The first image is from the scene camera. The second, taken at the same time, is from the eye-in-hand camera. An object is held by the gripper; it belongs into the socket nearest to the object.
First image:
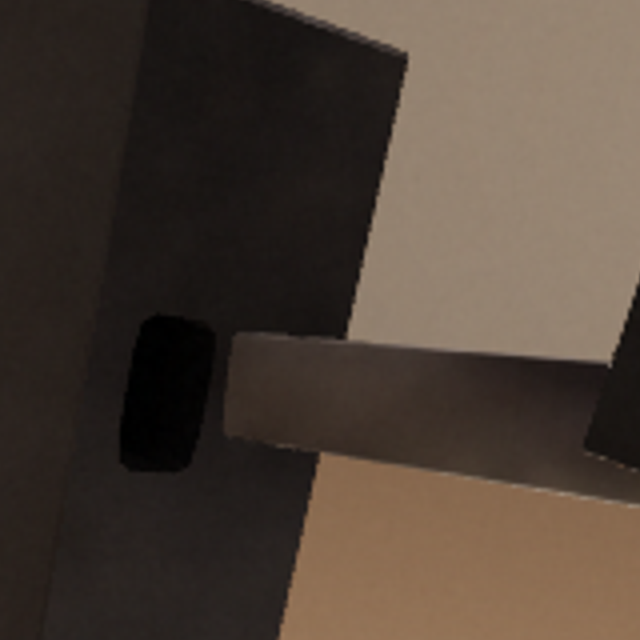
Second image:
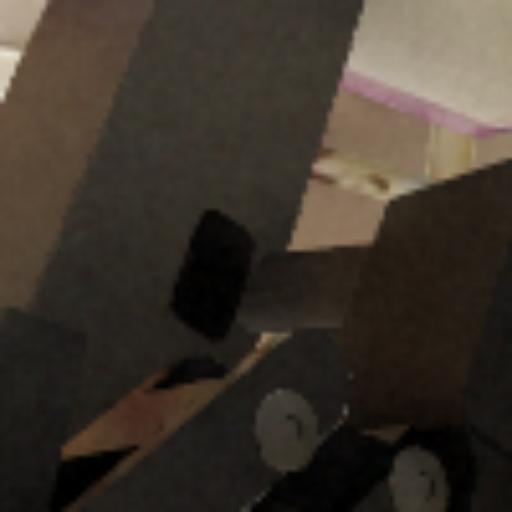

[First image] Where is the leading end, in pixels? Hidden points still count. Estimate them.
(238, 385)
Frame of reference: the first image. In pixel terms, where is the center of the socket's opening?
(167, 396)
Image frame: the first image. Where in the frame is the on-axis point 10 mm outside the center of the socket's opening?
(242, 427)
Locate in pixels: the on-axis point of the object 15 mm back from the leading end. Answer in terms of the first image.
(386, 405)
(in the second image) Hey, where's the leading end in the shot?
(257, 292)
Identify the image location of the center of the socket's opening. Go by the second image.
(214, 273)
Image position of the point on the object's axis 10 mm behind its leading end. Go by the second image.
(306, 291)
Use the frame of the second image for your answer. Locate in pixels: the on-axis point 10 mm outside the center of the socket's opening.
(269, 262)
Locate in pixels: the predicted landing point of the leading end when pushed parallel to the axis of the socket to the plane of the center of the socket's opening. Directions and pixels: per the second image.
(207, 301)
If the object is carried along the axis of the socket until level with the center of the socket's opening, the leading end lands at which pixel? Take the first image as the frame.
(170, 359)
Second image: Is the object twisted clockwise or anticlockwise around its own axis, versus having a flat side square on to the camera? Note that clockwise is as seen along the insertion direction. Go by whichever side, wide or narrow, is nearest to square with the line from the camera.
Clockwise
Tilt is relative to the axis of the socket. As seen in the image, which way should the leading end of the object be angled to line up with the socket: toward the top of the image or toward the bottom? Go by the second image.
bottom
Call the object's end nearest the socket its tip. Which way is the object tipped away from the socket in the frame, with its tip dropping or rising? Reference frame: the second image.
rising
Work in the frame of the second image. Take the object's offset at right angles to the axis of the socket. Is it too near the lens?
Yes
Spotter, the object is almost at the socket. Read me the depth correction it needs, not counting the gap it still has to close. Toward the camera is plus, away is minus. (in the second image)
-1 mm
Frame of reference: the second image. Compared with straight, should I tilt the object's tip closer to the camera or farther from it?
Closer to the camera.
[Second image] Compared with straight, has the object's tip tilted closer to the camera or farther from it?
Farther from the camera.
